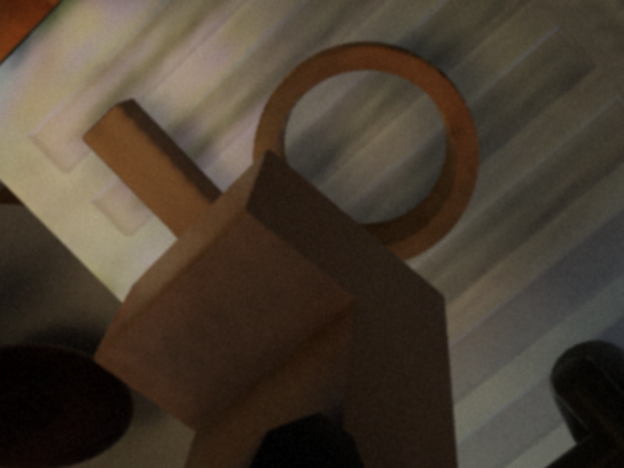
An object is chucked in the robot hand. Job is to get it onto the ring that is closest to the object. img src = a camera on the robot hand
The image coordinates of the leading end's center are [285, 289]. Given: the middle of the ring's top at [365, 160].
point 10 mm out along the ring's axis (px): [365, 172]
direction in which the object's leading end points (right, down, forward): [0.10, -0.45, 0.89]
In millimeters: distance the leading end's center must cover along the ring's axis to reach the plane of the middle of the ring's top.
Hard to tell when looking along the axis: roughly 32 to 47 mm. A side view would help.
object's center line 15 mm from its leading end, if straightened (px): [272, 339]
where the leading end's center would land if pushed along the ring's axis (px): [306, 212]
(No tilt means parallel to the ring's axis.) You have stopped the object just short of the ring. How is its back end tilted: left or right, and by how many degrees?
Left, 2.8°
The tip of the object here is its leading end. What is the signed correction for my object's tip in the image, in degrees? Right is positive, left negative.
-2.8°
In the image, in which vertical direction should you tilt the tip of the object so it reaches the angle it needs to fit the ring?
Down
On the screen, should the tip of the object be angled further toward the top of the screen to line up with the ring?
No
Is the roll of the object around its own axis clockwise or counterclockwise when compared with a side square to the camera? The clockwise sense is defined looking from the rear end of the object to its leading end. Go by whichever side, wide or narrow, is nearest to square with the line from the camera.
clockwise
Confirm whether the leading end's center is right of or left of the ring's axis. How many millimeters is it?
10.3 mm left
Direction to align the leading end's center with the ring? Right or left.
right
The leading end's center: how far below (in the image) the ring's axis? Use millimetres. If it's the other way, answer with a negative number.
9.5
